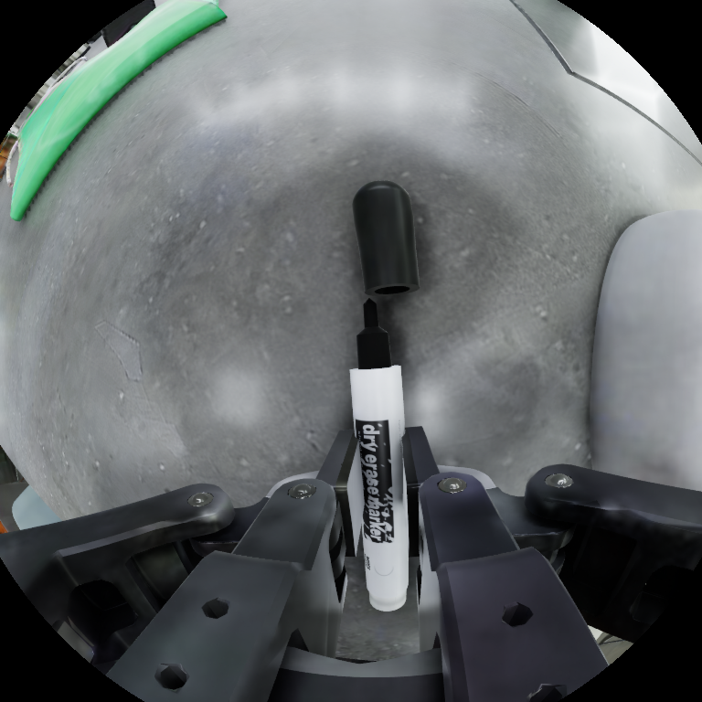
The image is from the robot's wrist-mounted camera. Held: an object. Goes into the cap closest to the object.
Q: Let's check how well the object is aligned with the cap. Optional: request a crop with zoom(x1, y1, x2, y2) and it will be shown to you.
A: zoom(320, 260, 450, 390)
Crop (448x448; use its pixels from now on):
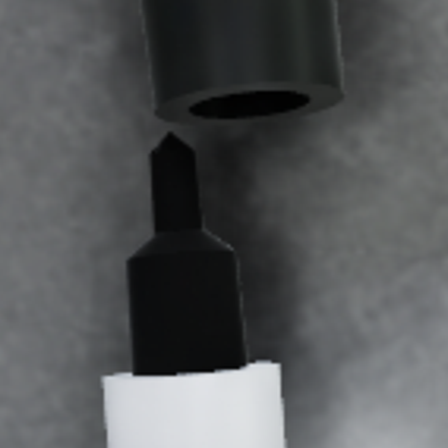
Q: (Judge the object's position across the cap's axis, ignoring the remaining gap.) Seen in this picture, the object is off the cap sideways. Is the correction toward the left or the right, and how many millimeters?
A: Toward the right, 7 mm
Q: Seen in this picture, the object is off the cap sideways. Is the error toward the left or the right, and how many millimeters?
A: Toward the left, 7 mm
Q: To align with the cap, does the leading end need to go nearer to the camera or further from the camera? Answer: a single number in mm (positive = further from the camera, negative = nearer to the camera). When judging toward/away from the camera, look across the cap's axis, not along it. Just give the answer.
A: -1
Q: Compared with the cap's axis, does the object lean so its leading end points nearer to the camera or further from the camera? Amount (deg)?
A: 0°
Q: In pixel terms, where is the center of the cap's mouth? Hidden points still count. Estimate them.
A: (249, 105)
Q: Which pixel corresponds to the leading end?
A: (169, 130)
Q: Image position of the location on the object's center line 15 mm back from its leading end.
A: (185, 301)
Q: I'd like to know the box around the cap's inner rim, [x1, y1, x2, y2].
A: [188, 90, 310, 118]
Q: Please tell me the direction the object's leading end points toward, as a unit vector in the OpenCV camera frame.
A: [-0.08, -1.00, 0.01]
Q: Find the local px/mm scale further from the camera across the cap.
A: 2.5
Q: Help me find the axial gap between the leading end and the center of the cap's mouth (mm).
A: 1
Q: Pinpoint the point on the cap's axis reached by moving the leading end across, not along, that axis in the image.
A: (251, 120)
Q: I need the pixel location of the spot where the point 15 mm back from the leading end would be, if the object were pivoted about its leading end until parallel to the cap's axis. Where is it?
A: (185, 301)
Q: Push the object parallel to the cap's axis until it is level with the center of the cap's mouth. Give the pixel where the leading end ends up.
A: (168, 115)
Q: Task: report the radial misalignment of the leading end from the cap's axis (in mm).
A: 7
